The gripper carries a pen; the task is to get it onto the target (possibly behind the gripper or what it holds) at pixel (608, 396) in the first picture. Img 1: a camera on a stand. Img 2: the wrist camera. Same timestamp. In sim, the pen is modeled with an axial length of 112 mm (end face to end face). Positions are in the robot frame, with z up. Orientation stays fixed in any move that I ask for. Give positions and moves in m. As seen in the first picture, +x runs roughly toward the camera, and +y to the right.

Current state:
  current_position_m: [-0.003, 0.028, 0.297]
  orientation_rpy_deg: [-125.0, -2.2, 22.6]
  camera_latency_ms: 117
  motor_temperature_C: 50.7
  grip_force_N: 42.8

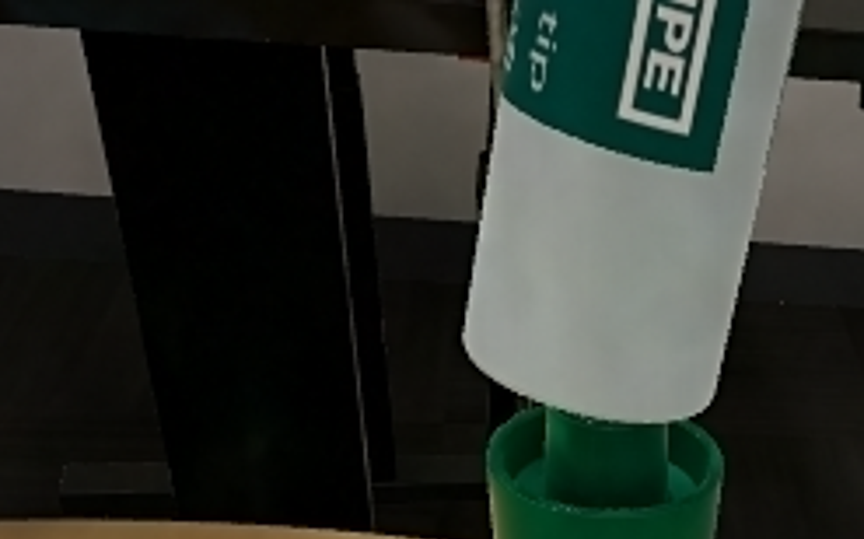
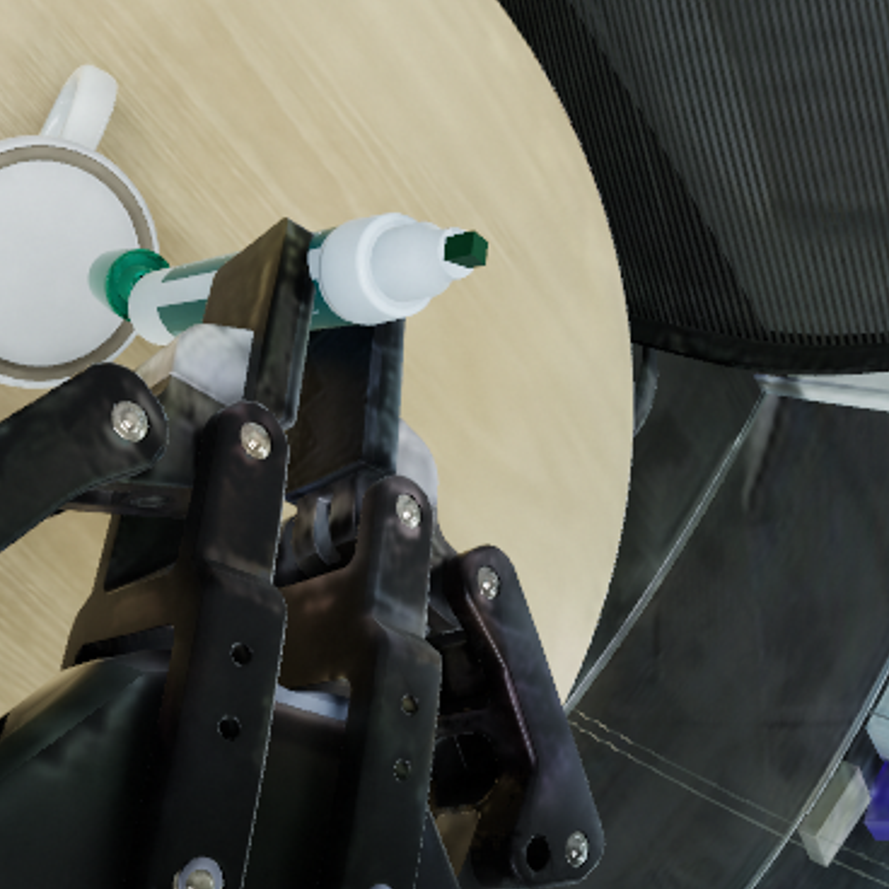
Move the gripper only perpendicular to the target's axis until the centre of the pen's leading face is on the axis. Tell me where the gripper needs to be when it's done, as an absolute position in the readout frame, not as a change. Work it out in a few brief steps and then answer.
Now at [-0.003, 0.028, 0.297]
Move by [-0.005, 0.001, 0.000]
x: -0.003 - 0.005 = -0.008
y: 0.028 + 0.001 = 0.029
z: 0.297 + 0.000 = 0.297
Final answer: [-0.008, 0.029, 0.297]
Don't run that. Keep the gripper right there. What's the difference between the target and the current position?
[0.000, 0.000, 0.000]
